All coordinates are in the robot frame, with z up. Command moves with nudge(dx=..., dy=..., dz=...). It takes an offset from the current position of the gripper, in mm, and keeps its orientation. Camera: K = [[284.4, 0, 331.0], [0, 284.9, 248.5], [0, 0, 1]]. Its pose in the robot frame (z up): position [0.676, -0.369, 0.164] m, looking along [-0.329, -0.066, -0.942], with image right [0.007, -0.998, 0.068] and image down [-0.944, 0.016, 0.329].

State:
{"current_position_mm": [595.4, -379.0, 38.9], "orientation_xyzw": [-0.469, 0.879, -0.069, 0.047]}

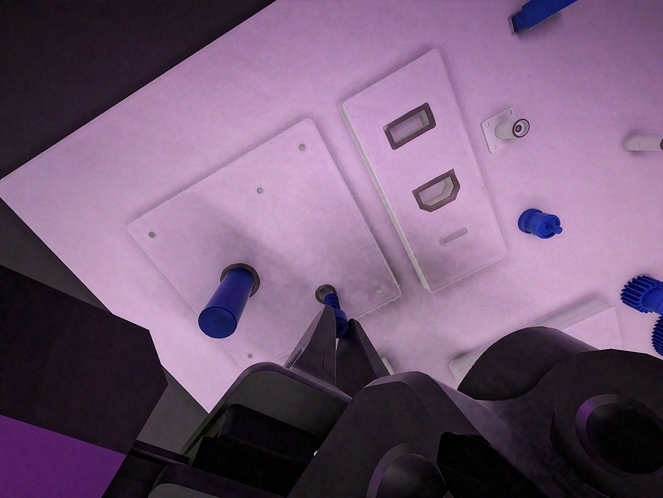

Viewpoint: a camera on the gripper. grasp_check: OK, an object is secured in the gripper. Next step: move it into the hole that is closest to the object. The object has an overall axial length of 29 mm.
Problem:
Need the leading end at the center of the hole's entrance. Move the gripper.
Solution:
nudge(dx=2.6, dy=3.0, dz=-1.0)
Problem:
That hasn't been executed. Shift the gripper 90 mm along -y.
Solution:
nudge(dx=0.0, dy=-90.0, dz=0.0)
